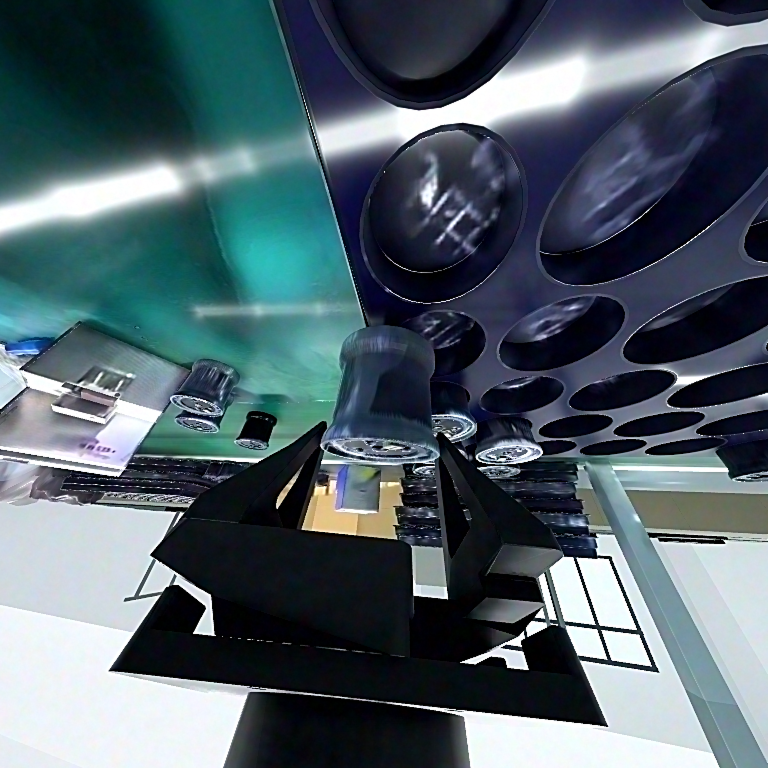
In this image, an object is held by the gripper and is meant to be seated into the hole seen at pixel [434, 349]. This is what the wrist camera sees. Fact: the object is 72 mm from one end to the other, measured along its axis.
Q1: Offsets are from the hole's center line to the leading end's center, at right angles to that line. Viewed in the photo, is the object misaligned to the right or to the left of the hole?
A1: Left
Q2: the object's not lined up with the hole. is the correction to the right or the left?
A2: to the right
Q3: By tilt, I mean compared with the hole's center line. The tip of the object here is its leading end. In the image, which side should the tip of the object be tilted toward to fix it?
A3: Left
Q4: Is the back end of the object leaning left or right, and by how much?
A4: Left, 2°
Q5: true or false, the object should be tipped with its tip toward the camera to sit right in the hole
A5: false
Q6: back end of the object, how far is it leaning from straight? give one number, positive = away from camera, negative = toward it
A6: +6°
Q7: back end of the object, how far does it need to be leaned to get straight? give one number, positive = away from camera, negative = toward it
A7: -6°
